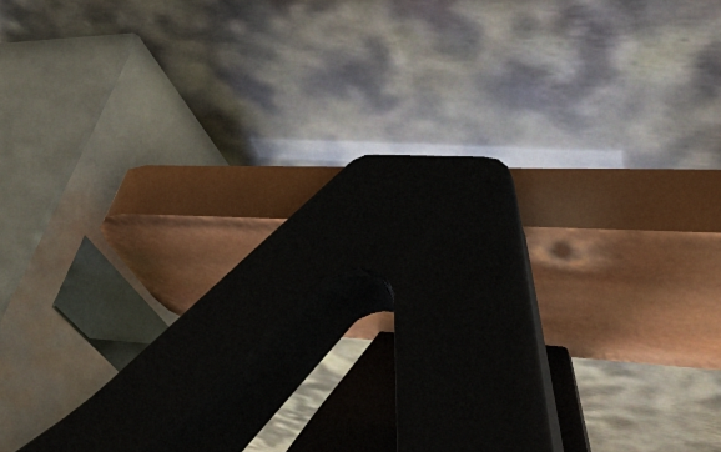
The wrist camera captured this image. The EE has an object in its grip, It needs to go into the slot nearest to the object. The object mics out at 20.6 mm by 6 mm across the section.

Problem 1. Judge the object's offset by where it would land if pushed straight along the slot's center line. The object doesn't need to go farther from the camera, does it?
Yes, it does.
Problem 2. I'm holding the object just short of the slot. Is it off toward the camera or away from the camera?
It's off toward the camera.
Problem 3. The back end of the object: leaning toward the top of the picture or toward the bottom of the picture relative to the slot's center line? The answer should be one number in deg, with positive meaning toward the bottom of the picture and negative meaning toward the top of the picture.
+1
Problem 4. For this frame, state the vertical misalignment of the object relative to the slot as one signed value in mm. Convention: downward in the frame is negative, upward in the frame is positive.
+8.8 mm
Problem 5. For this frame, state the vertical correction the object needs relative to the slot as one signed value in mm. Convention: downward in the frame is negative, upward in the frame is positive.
-8.8 mm
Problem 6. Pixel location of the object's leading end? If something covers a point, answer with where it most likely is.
(141, 247)
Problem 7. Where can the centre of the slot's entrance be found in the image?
(125, 328)
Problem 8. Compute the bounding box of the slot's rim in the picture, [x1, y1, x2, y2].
[51, 234, 187, 413]
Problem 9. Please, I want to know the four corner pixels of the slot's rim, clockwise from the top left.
(84, 234), (187, 346), (161, 413), (51, 306)
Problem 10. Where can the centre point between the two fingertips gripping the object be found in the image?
(463, 231)
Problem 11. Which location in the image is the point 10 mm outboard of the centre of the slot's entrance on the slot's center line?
(201, 334)
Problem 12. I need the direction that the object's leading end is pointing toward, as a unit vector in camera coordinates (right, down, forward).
[-0.88, -0.04, 0.48]
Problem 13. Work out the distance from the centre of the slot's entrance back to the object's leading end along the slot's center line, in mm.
3.2 mm
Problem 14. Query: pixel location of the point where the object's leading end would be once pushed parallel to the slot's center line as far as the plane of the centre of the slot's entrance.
(118, 246)
